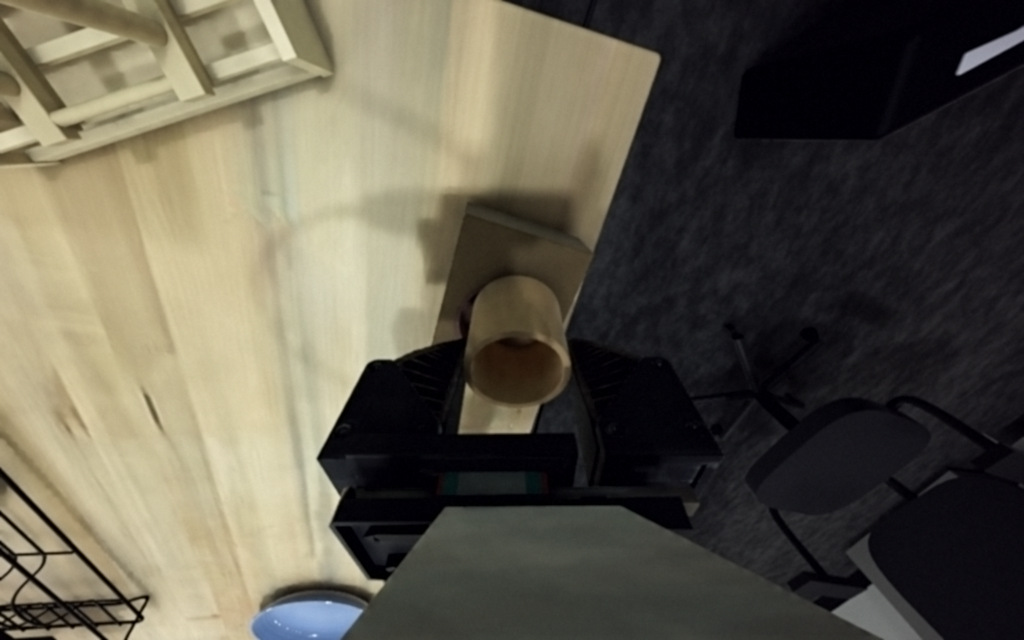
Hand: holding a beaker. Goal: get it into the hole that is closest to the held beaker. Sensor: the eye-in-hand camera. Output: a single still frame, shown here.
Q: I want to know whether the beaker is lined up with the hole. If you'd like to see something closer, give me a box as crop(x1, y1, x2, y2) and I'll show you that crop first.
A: crop(400, 230, 610, 440)
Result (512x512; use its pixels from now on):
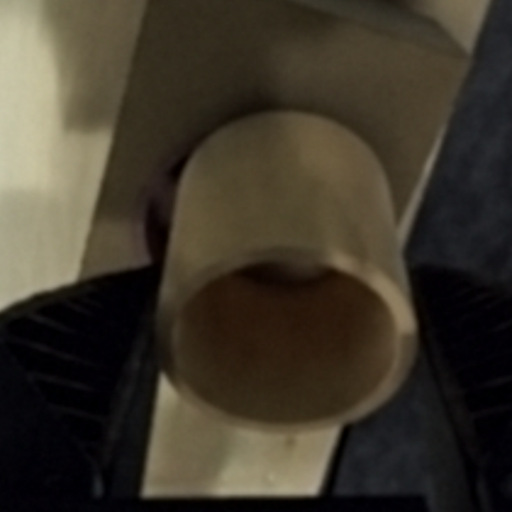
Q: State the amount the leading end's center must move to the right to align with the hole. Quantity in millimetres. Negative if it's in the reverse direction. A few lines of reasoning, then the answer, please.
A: Leading end at x=283, y=203, hole at x=247, y=232
Gap along the axis ≈ 4.9 mm
Pushed straight in, it lands at x=281, y=194
Its miss has a component of 39.7 px to the right
Scale that way ≈ 3.5 px/mm
Offset = 39.7 / 3.5 = 11.3 mm
Final answer: -11.3
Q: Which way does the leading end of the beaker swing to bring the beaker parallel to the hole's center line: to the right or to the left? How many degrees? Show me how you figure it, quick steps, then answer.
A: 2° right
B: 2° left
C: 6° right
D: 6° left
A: Leading end at x=283, y=203
50 mm back along its center line: x=285, y=328
If it were straight, that would be at x=304, y=307
The difference has a component of 21.6 px to the left
At about 4.45 px/mm, that's 21.6 / 4.45 = 4.9 mm
Its back end leans asin(4.9 / 50) = 6° that way, so its leading end points to the right
Final answer: D
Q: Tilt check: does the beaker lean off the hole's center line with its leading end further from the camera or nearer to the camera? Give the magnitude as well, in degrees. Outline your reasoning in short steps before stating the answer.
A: If it were straight, the beaker would be seen about 28° from end-on
It's seen about 35° from end-on
Its back end leans 35 - 28 = 7° further from the camera, so its leading end points nearer to the camera
Final answer: 7° nearer
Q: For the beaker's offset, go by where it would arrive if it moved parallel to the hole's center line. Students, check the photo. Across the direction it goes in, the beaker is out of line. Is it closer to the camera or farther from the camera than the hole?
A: Closer
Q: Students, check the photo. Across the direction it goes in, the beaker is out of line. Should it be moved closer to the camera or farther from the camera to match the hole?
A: Farther
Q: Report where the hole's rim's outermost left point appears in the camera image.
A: x=146, y=247
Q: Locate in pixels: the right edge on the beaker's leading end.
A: x=388, y=193
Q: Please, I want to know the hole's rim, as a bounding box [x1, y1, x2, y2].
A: [144, 138, 347, 315]
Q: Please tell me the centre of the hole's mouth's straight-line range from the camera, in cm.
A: 23.1 cm
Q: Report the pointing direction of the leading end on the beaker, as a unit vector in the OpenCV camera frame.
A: [0.00, -0.59, 0.81]
